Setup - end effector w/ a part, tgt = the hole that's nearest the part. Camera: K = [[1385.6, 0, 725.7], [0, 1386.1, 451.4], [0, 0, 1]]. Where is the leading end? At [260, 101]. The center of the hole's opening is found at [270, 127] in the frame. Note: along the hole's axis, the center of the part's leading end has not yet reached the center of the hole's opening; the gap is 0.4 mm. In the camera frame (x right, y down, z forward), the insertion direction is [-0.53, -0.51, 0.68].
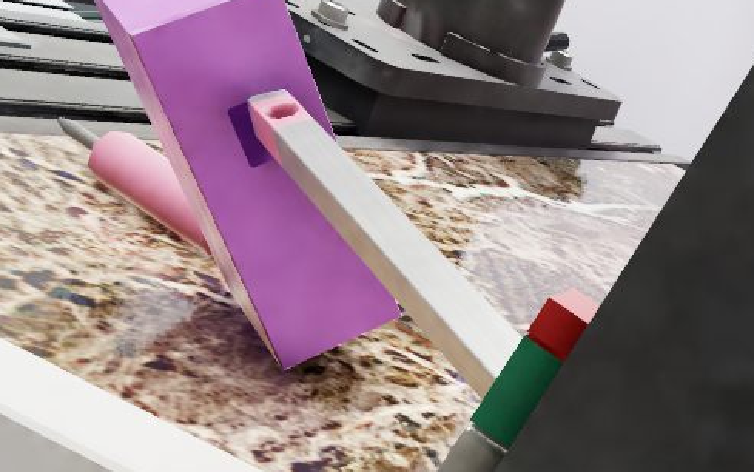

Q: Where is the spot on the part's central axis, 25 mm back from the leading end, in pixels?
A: [308, 154]

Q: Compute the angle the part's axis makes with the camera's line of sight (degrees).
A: 25

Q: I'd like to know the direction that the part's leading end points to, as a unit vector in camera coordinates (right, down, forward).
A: [-0.54, -0.51, 0.67]

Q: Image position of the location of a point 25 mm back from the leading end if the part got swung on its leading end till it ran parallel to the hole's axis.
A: [307, 154]

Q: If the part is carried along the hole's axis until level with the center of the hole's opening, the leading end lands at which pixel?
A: [259, 100]

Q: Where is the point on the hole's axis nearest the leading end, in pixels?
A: [270, 128]

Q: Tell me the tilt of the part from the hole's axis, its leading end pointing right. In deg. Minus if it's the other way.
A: 0

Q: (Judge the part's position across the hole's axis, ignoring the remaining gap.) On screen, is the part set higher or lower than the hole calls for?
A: higher

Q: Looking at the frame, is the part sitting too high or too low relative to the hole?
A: Too high

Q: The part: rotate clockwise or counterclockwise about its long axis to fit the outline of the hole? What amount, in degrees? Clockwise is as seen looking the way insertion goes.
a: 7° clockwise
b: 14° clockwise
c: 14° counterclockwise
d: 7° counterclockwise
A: d
